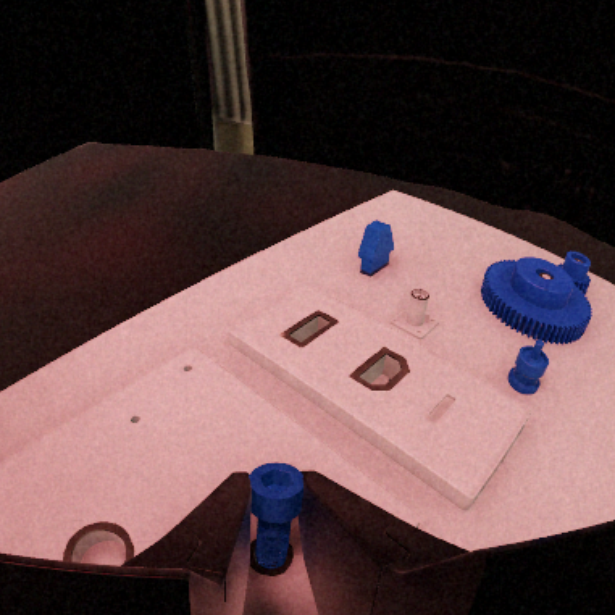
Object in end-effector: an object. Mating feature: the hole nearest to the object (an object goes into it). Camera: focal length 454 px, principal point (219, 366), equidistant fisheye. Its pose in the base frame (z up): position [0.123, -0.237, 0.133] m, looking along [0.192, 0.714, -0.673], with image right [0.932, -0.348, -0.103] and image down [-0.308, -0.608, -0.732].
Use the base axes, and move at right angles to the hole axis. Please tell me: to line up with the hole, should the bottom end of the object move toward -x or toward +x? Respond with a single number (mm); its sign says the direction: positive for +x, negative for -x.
0
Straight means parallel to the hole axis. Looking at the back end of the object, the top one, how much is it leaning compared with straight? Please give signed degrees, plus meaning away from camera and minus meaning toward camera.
+15°
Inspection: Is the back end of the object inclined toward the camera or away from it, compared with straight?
The back end is inclined 15° away from the camera.
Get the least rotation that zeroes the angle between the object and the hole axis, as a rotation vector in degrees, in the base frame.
[13, -9, 0]
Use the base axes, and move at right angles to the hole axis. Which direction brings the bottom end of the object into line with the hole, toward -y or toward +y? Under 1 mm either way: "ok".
+y
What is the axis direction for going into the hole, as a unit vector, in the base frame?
[0.00, 0.00, -1.00]
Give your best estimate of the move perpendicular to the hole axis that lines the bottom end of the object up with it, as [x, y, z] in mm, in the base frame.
[0.4, 1.6, 0.0]
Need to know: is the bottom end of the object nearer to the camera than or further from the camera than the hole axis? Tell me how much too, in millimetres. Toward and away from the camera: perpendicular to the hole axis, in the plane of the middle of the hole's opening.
nearer, 2 mm
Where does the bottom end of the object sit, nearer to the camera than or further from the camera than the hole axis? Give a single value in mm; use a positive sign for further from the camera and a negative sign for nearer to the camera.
-2
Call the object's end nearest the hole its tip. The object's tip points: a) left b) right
a
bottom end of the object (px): (270, 556)
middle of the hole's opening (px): (270, 554)
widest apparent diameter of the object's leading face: 31 px
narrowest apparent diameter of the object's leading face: 23 px
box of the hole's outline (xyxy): [254, 540, 286, 569]
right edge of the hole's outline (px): (286, 553)
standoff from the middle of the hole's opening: 2 mm
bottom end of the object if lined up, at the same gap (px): (270, 551)
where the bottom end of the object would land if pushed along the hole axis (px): (271, 559)
